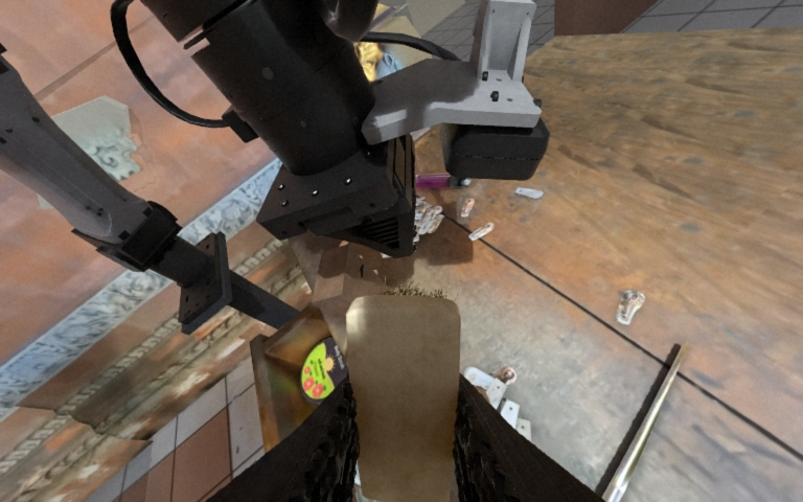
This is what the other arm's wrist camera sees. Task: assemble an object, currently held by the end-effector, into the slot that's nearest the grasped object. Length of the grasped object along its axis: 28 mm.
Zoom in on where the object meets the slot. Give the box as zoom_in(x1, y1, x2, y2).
zoom_in(300, 200, 410, 310)
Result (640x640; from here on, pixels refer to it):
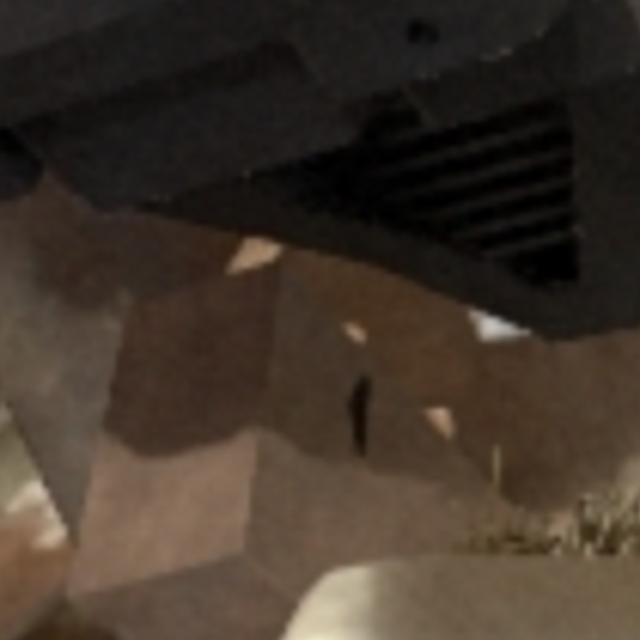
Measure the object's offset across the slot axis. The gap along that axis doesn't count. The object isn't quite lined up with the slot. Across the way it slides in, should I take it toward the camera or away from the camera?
away
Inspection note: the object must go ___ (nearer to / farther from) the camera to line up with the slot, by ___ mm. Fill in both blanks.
Farther from, 4.9 mm
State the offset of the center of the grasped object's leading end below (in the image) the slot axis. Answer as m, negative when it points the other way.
-0.0083
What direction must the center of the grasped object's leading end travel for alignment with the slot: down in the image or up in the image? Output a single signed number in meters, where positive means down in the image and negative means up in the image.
+0.0083
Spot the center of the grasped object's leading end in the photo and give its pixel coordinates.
[480, 315]
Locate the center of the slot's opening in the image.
[358, 410]
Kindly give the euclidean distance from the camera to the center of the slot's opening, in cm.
23.1 cm
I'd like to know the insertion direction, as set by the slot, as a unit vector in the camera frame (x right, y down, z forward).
[-0.92, 0.26, 0.30]
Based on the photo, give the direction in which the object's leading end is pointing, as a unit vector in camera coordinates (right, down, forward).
[-0.96, 0.20, 0.21]
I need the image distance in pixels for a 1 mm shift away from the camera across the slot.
3.1
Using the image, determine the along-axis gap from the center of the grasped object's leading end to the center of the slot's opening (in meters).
0.0244 m
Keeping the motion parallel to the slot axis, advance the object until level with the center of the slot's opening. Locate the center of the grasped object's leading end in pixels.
[328, 359]
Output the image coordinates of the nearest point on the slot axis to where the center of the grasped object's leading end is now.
[509, 368]
